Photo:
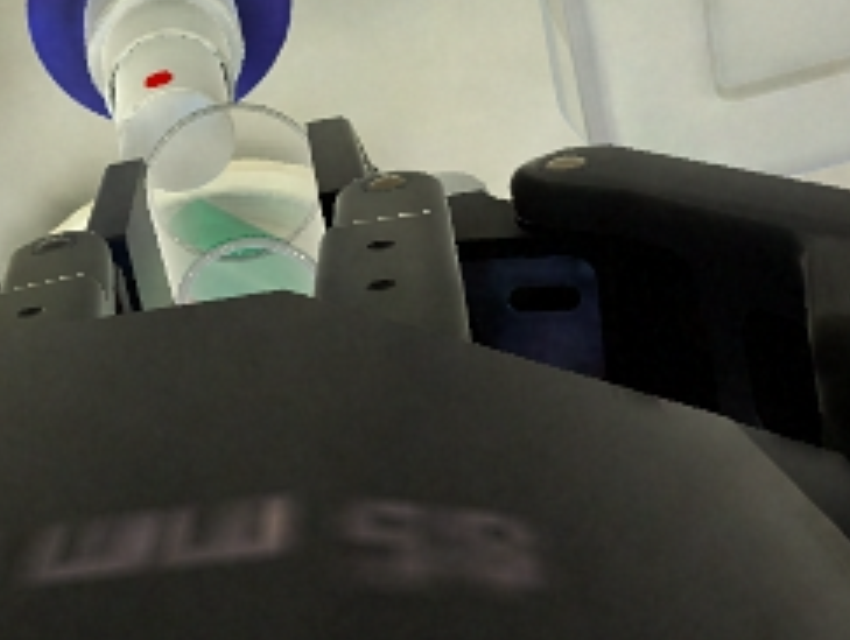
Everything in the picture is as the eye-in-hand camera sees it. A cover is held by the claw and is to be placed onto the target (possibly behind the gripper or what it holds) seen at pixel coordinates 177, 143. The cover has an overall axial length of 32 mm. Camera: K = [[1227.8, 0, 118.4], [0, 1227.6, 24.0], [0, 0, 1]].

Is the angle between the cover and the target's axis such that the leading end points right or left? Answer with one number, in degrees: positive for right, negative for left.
1
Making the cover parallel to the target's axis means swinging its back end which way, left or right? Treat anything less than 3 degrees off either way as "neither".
neither
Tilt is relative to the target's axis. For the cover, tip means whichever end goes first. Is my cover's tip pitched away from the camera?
Yes.
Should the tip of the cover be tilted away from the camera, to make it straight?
No
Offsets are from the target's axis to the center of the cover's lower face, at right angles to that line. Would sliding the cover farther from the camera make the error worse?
Yes
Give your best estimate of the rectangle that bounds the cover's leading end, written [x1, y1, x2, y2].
[145, 101, 323, 258]
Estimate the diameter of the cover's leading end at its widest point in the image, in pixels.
179 px
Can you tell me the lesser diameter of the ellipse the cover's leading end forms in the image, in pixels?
157 px
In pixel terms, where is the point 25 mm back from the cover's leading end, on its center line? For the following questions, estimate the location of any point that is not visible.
(249, 278)
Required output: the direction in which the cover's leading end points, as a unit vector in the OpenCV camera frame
[0.01, -0.36, 0.93]
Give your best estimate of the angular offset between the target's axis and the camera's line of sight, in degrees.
29 degrees
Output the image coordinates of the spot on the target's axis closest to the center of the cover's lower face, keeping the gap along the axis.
(180, 165)
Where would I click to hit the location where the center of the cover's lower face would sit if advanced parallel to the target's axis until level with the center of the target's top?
(229, 159)
